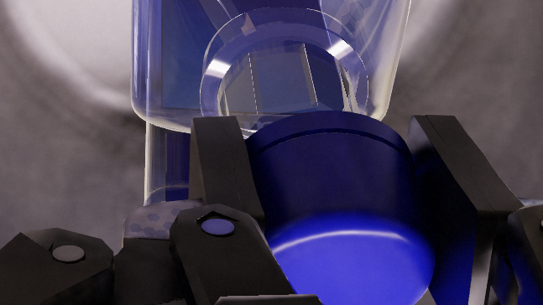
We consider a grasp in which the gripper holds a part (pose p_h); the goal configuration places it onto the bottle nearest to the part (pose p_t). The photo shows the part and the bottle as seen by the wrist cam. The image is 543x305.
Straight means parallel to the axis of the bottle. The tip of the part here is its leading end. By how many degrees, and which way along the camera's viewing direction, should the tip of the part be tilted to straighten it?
10° away from the camera
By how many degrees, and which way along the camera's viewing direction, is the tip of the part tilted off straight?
10° toward the camera
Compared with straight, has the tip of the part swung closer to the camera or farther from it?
closer
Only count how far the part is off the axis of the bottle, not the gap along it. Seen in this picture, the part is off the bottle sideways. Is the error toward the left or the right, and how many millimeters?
Toward the right, 3.1 mm
